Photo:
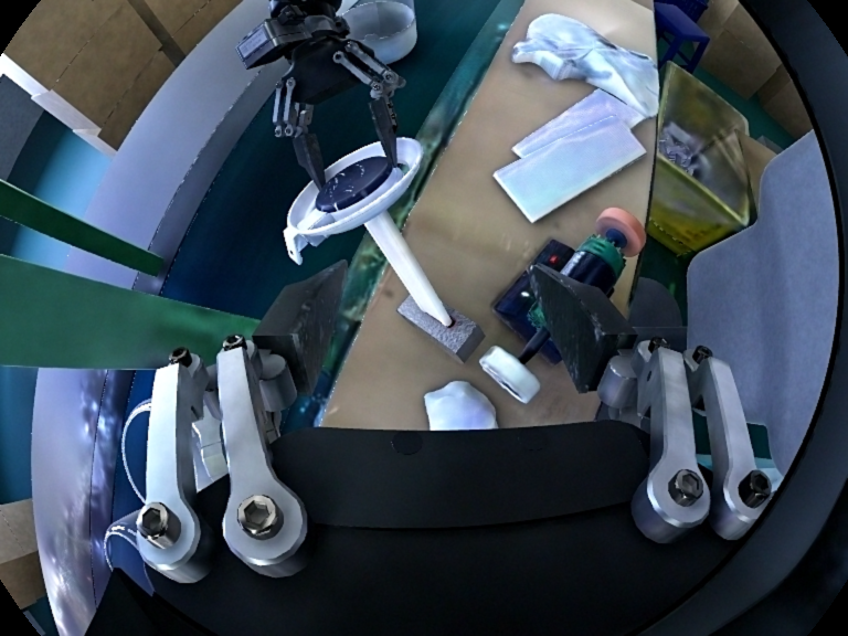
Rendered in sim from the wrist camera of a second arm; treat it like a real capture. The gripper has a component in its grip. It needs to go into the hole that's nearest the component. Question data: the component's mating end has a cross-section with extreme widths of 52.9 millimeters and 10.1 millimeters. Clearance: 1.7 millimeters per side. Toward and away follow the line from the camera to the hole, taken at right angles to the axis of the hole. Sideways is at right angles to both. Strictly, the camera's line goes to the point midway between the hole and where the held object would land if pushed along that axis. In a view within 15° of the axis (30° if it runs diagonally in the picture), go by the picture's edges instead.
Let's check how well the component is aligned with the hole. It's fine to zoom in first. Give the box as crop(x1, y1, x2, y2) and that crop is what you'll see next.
crop(350, 180, 530, 360)
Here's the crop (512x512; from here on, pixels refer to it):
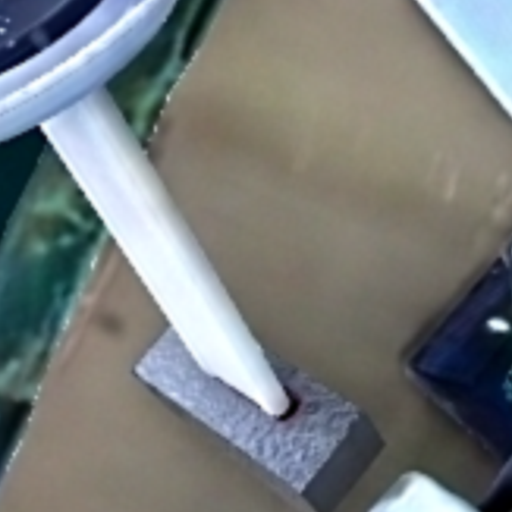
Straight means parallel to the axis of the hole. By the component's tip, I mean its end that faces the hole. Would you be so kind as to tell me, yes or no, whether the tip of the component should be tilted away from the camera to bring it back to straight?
Yes
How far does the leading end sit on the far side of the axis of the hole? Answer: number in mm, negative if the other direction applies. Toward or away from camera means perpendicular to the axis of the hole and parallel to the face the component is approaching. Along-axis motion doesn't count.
-2
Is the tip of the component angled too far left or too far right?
Too far left
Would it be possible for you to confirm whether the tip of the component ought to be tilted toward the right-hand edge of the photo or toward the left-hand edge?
It ought to be tilted toward the right-hand edge.
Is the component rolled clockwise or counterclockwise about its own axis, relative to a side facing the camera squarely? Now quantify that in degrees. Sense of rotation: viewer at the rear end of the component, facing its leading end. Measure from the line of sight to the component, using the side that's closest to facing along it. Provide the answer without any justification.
Counterclockwise, 19°
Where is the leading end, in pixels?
x=244, y=383
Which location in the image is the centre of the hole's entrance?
x=249, y=381
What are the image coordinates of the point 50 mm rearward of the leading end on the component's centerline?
x=198, y=310
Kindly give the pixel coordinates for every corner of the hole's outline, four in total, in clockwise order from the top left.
x=216, y=341, x=306, y=399, x=285, y=424, x=196, y=364
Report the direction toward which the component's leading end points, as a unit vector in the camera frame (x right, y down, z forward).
[0.38, 0.57, 0.73]
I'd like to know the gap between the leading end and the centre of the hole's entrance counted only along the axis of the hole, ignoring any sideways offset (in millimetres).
3 mm
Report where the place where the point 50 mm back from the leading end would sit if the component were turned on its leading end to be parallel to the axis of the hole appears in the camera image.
x=195, y=323
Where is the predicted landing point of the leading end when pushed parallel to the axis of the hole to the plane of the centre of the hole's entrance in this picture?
x=247, y=387
